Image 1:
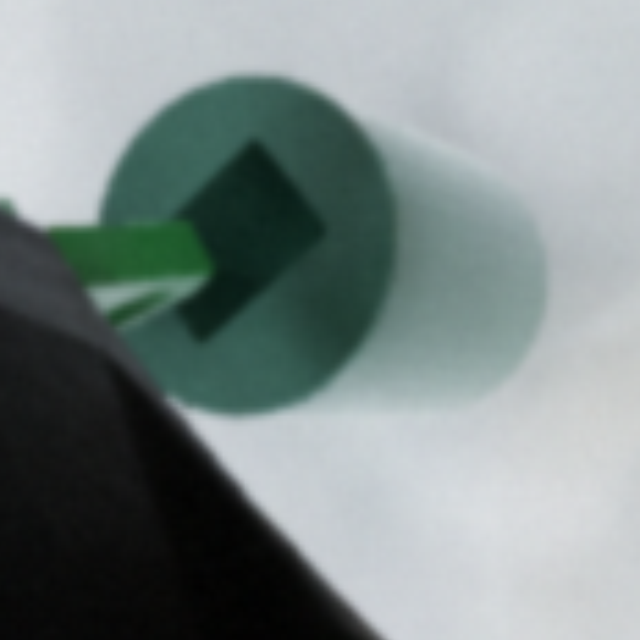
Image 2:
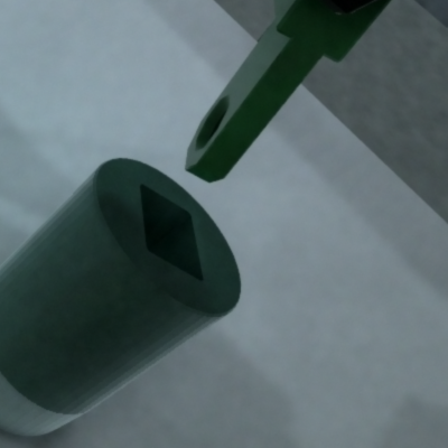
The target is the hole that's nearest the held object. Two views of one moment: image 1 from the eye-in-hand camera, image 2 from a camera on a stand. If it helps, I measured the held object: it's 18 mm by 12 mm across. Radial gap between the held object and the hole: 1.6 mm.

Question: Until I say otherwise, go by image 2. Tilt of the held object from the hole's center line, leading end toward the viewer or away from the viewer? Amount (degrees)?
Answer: Away, 7°
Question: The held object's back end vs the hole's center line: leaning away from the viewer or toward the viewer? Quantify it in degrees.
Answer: Toward, 7°
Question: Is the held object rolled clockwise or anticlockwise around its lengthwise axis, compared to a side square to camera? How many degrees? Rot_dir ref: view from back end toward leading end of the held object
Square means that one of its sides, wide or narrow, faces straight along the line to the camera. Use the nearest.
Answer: Anticlockwise, 15°
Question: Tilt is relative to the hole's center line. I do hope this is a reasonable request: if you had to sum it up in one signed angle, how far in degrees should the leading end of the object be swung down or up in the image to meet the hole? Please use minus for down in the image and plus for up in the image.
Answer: +9°
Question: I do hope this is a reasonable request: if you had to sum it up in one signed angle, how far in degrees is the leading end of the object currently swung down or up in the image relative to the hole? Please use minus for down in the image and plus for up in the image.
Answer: -9°
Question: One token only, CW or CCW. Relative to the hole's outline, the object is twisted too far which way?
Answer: CW
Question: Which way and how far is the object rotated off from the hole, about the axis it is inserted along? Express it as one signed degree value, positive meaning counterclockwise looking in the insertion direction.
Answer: -13°
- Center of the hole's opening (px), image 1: (227, 241)
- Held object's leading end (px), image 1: (155, 281)
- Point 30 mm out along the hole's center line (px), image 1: (64, 207)
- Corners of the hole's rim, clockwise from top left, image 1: (137, 250), (255, 135), (330, 231), (199, 347)
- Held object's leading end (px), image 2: (198, 166)
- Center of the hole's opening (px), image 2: (170, 230)
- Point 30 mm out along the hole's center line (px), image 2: (277, 139)
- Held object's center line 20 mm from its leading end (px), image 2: (255, 90)
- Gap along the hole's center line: 14.7 mm
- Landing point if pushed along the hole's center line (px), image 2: (151, 208)
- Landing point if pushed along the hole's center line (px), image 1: (229, 293)
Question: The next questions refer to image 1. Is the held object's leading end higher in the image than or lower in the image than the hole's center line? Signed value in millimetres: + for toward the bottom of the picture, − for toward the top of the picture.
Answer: 5.9
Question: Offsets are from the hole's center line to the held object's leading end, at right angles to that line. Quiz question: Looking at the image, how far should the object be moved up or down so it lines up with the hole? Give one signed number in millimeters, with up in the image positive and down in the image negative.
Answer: +5.9 mm
